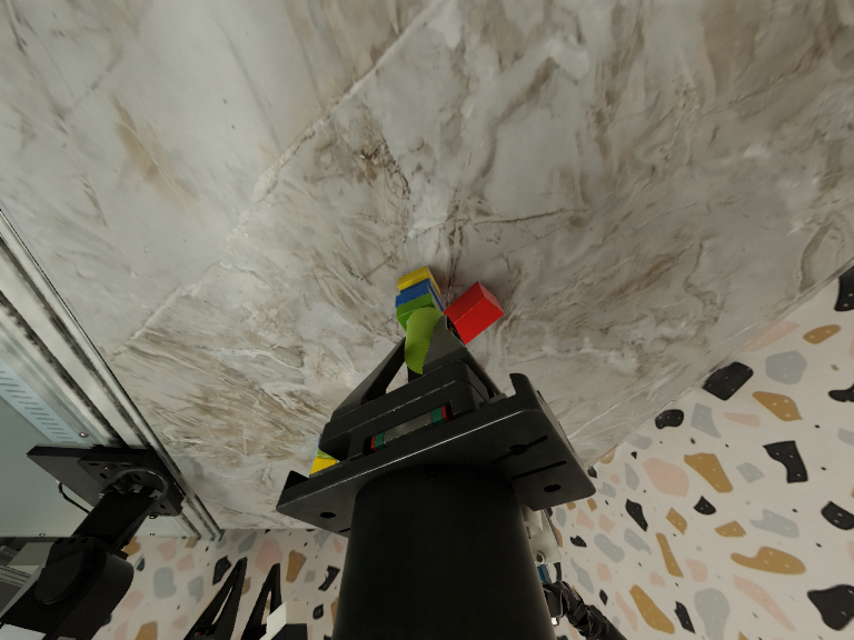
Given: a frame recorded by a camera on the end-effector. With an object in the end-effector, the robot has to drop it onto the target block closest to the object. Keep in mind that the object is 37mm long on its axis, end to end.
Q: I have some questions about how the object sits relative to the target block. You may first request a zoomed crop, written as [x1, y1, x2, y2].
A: [370, 250, 490, 370]
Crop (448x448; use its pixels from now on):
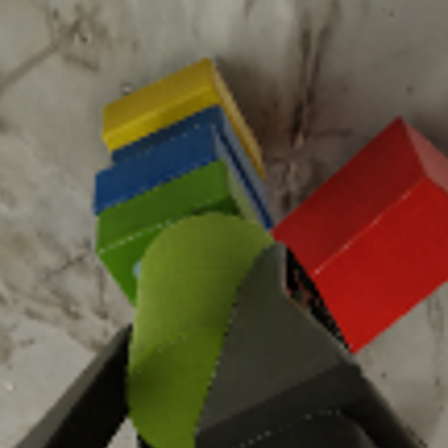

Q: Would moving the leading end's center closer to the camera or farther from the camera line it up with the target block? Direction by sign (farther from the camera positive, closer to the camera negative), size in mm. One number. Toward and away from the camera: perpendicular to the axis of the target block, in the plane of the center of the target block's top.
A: 2
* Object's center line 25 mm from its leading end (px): (214,355)
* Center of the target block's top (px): (193,276)
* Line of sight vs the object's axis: 33°
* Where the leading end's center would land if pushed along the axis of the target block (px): (213,266)
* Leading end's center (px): (214,275)

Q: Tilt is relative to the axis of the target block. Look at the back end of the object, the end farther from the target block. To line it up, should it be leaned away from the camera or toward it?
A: Away

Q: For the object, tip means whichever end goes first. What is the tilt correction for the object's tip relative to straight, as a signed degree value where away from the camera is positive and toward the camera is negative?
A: -5°
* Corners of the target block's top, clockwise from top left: (91,253), (226,192), (289,299), (163,351)

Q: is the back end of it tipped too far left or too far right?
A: left

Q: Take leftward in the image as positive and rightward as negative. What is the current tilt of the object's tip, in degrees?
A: -4°
